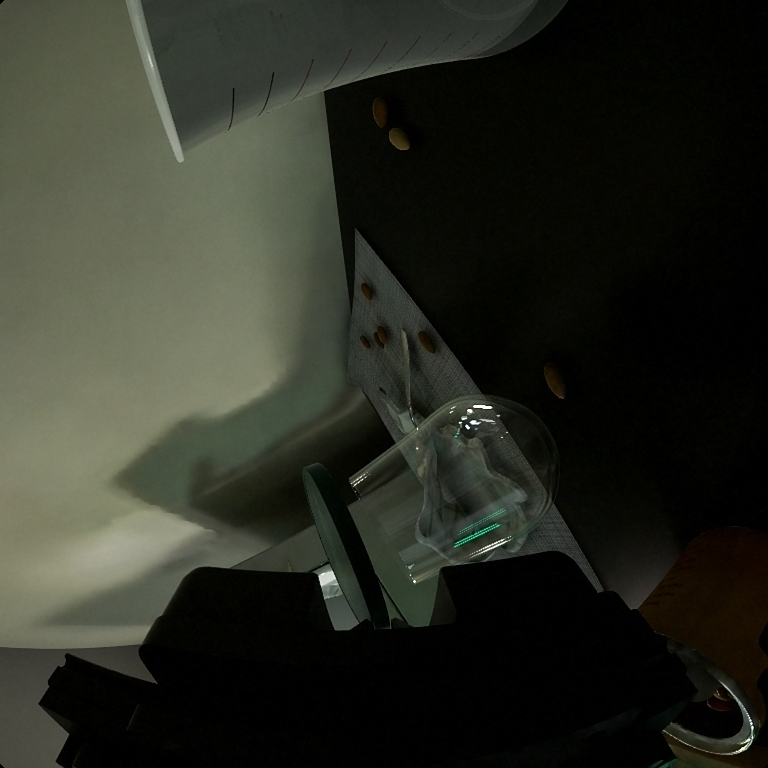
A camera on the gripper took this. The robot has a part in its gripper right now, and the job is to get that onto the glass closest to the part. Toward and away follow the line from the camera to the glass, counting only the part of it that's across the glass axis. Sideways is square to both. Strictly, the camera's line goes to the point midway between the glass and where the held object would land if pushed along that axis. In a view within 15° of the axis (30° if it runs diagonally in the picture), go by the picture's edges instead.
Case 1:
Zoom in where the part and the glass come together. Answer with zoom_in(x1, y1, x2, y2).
zoom_in(200, 370, 490, 660)
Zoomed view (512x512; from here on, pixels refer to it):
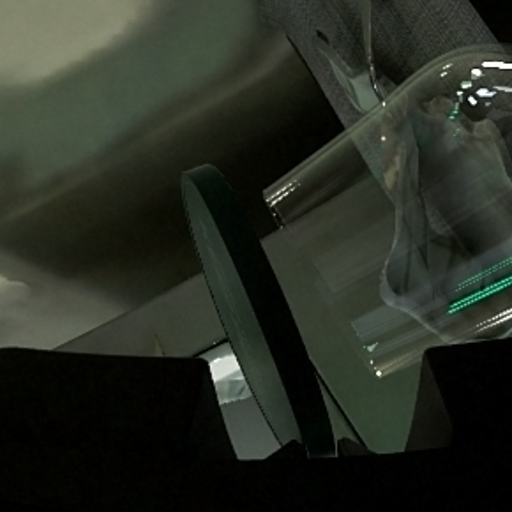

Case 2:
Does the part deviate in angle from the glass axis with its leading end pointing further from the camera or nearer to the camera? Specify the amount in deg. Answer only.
11° further

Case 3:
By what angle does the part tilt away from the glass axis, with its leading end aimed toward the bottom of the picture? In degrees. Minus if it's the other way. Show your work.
Leading end at [261, 318]
10 mm back along its center line: [226, 331]
If it were straight, that would be at [229, 336]
The difference has a component of 5.6 px toward the top of the picture
At about 3.77 px/mm, that's 5.6 / 3.77 = 1.5 mm
Its tail end leans asin(1.5 / 10) = 9° that way, so its leading end points toward the bottom of the picture
Answer: +9

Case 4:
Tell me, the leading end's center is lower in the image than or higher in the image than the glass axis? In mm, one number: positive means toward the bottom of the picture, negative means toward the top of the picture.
-0.1
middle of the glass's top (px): [318, 286]
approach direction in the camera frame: [0.85, -0.46, 0.25]
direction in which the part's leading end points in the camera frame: [0.90, -0.25, 0.37]
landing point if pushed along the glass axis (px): [322, 283]
